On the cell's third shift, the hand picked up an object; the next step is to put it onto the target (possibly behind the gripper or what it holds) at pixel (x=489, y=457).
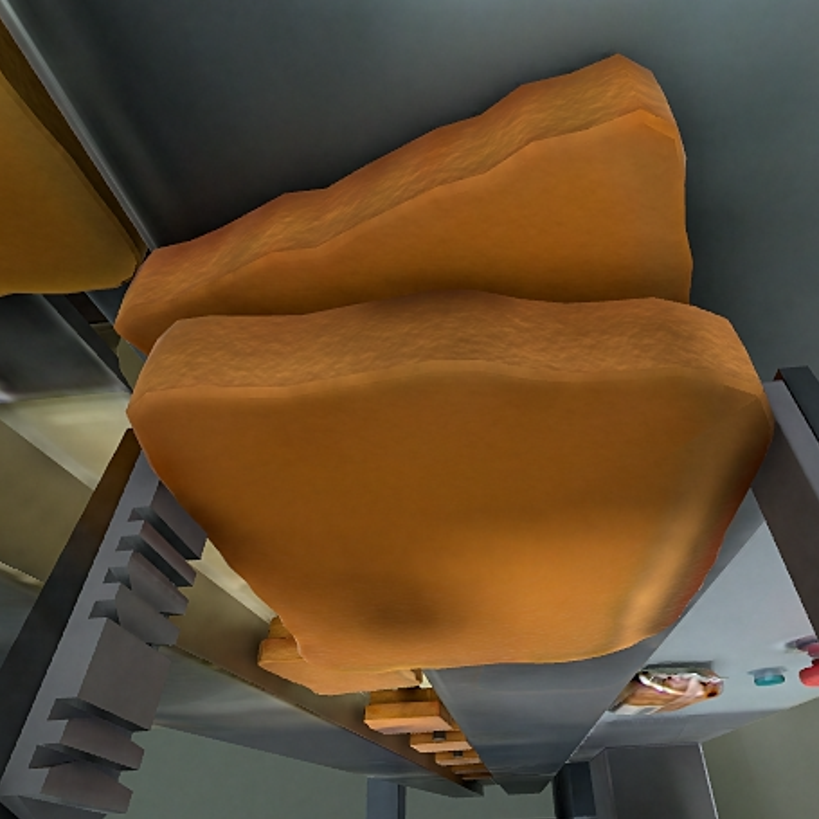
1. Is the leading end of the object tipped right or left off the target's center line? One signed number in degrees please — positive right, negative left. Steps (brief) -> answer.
Leading end at (476, 516)
10 mm back along its center line: (479, 564)
If it were straight, that would be at (479, 566)
The difference has a component of 0.3 px right
At about 5.79 px/mm, that's 0.3 / 5.79 = 0.1 mm
Its tail end leans asin(0.1 / 10) = 1° that way, so its leading end points left
So: -1
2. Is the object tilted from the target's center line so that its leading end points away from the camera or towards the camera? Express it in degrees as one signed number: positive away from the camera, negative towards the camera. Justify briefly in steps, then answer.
If it were straight, the object would be seen about 61° from end-on
It's seen about 57° from end-on
Its tail end leans 61 - 57 = 4° towards the camera, so its leading end points away from the camera
So: 4
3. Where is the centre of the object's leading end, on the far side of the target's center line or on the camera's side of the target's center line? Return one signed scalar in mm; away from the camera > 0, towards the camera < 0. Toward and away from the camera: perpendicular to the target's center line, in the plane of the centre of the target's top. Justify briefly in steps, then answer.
Leading end at (476, 516), target at (489, 457)
Gap along the axis ≈ 5.8 mm
Pushed straight on, it lands at (474, 488)
Its miss has a component of 29.8 px away from the camera
Scale that way ≈ 3.1 px/mm
Offset = 29.8 / 3.1 = 9.6 mm
So: 9.6
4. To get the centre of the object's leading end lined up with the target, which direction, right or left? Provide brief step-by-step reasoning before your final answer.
Leading end at (476, 516), target at (489, 457)
Gap along the axis ≈ 5.8 mm
Pushed straight on, it lands at (474, 488)
Its miss has a component of 16.5 px left
Scale that way ≈ 5.56 px/mm
Offset = 16.5 / 5.56 = 3.0 mm
So: right
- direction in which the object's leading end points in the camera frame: [-0.05, -0.84, 0.54]
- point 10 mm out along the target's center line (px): (493, 508)
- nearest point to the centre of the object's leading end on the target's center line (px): (491, 486)
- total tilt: 4 deg
